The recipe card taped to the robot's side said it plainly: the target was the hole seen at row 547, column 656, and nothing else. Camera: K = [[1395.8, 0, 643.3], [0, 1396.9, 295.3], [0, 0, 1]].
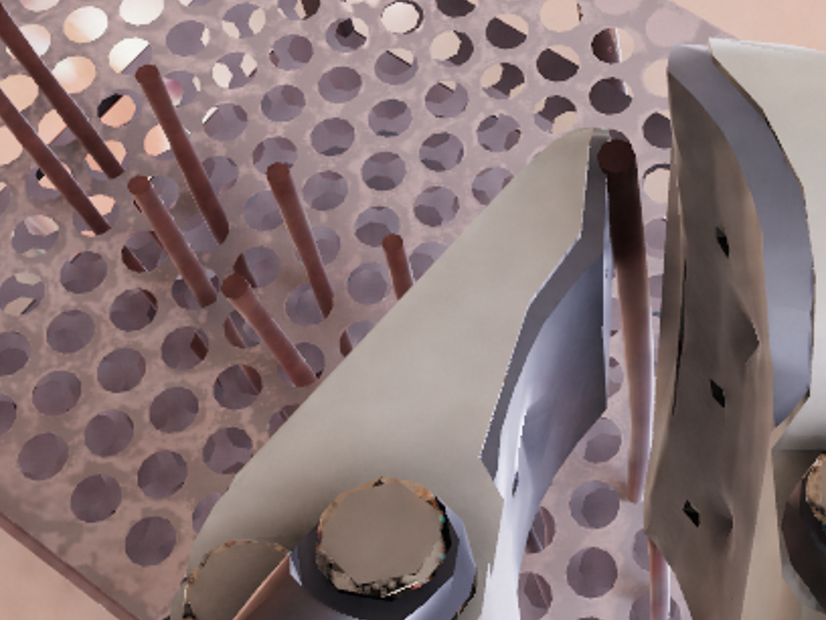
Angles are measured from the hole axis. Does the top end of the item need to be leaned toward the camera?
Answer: No
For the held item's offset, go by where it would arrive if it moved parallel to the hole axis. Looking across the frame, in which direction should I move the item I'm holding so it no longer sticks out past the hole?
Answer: To the right.
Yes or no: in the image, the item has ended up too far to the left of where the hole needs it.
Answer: Yes
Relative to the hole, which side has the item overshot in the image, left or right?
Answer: Left
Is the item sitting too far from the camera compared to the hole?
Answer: Yes
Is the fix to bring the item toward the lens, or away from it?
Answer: Toward the lens, 8.2 mm.
